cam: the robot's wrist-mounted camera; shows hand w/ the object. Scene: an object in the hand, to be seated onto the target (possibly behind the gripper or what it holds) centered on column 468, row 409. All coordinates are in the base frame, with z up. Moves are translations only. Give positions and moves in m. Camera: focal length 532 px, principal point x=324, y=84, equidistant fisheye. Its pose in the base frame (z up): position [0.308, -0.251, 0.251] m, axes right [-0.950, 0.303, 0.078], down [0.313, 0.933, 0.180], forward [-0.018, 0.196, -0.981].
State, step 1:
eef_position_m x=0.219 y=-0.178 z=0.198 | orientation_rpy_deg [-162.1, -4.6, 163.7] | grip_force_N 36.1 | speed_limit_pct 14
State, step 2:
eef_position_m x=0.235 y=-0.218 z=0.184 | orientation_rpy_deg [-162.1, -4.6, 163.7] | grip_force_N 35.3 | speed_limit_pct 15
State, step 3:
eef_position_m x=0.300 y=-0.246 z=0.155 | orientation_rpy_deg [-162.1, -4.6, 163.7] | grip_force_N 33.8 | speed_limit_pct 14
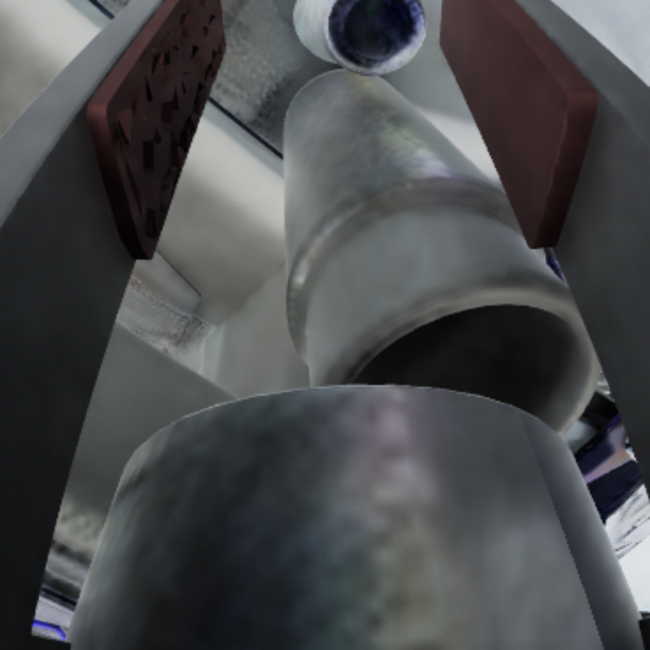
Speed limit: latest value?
14%
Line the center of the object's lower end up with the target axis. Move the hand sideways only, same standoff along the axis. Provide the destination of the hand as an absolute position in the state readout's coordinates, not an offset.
x=0.278 y=-0.240 z=0.155
